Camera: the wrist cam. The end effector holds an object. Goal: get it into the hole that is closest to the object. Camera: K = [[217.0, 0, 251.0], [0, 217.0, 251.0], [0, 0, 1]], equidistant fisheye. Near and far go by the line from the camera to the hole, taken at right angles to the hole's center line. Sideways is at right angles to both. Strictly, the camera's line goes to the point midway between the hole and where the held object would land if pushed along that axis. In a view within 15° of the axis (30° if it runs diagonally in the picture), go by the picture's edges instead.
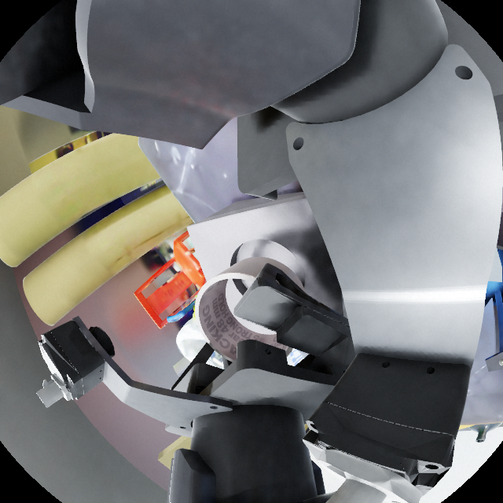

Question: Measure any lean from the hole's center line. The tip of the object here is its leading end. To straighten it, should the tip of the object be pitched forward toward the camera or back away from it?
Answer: The tip should be pitched forward toward the camera.

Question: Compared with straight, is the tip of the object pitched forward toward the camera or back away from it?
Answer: The tip is pitched back away from the camera.

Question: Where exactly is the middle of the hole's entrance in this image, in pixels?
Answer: x=265, y=277

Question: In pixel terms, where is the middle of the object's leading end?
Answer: x=261, y=300

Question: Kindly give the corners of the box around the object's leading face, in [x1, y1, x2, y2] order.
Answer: [222, 256, 306, 337]

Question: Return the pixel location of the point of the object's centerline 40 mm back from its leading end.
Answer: x=245, y=321

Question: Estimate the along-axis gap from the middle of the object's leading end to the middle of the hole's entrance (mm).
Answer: 31.1 mm

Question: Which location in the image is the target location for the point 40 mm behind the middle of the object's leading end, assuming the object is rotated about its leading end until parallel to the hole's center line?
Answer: x=241, y=327

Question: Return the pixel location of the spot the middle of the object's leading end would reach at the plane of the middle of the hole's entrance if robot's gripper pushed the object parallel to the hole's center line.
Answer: x=273, y=283
